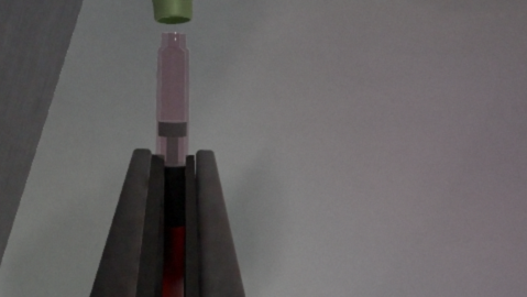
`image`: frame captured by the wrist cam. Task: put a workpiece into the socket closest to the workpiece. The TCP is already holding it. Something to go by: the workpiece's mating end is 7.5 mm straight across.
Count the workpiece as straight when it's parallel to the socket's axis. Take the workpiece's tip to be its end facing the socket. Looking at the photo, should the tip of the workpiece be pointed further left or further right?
It should be pointed further left.

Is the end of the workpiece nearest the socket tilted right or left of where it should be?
right

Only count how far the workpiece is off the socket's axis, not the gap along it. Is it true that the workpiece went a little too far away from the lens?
Yes

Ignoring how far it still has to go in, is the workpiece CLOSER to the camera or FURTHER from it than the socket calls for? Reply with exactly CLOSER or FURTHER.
FURTHER

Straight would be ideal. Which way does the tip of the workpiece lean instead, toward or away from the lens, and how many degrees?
Toward the lens, 8°

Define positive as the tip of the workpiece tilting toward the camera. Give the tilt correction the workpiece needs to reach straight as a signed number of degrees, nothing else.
-8
